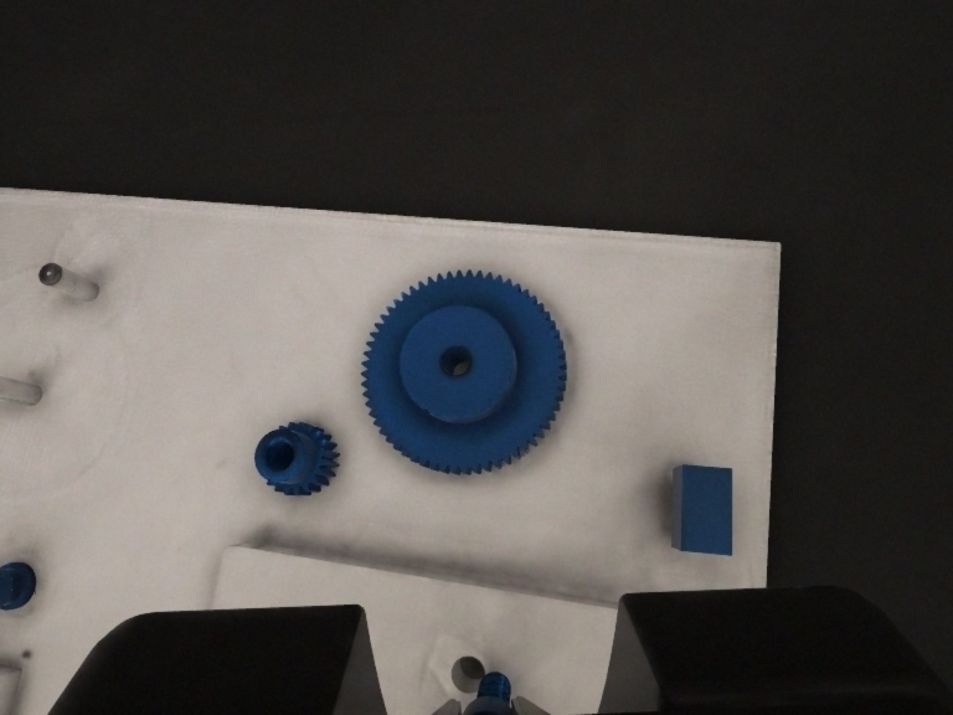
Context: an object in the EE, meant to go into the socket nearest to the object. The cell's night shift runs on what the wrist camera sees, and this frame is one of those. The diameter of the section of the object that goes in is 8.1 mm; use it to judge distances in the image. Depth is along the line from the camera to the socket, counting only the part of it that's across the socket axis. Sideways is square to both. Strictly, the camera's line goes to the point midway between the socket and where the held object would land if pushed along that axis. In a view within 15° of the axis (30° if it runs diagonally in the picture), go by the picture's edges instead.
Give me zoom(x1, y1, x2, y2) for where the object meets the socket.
zoom(440, 555, 600, 715)
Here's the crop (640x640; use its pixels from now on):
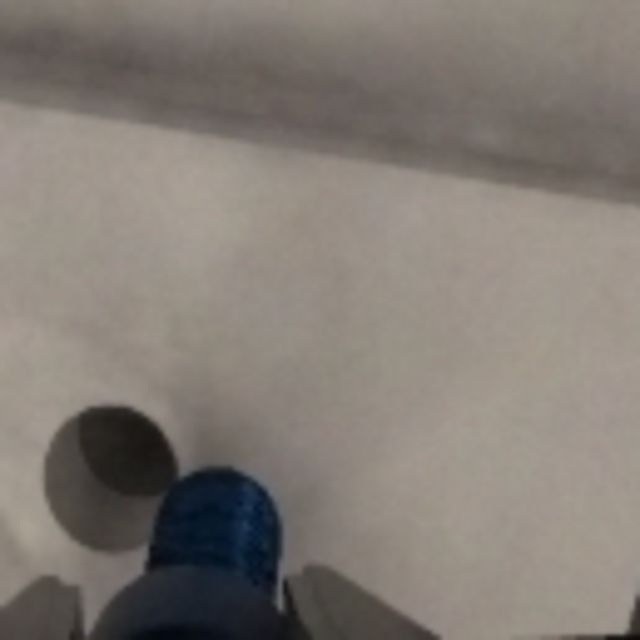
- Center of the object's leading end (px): [218, 529]
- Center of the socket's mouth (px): [110, 478]
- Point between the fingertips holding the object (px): [173, 639]
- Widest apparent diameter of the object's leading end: 133 px
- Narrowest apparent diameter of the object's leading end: 124 px
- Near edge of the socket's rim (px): [142, 415]
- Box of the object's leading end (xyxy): [155, 463, 282, 595]
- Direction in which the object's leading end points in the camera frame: [0.10, 0.09, 0.99]
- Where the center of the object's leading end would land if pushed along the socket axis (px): [224, 516]
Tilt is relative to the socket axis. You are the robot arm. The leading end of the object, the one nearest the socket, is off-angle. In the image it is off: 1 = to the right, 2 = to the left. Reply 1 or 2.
2
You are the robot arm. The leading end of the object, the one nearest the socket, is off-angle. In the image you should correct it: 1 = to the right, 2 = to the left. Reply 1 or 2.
1
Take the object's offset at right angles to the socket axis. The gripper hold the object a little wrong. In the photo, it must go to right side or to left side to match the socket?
Left side
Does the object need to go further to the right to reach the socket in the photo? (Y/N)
N
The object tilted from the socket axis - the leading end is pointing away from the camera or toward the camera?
Toward
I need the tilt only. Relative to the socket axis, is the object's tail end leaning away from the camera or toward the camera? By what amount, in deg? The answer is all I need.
6° away
